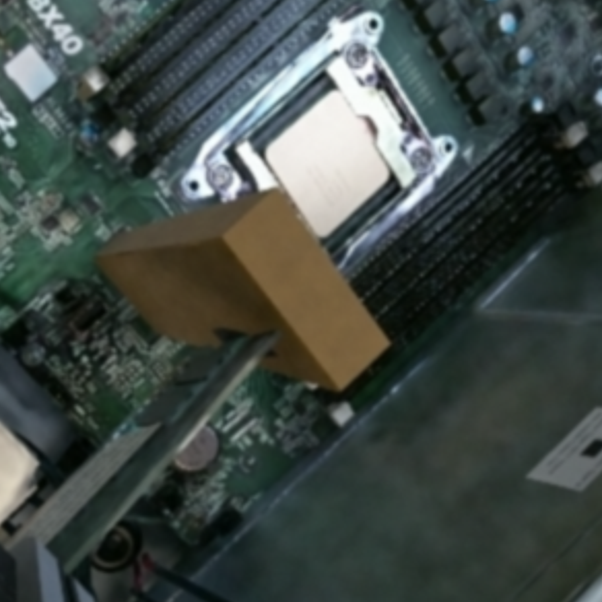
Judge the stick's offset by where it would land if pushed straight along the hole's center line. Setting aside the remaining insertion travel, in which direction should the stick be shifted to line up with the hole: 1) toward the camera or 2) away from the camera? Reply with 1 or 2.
2

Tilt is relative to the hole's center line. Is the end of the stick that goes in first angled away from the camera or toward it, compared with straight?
away

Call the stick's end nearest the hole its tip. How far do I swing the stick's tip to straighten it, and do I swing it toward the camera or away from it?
19.8°, toward the camera

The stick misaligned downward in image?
No

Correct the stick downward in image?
Yes

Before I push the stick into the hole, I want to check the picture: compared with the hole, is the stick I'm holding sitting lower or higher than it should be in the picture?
higher
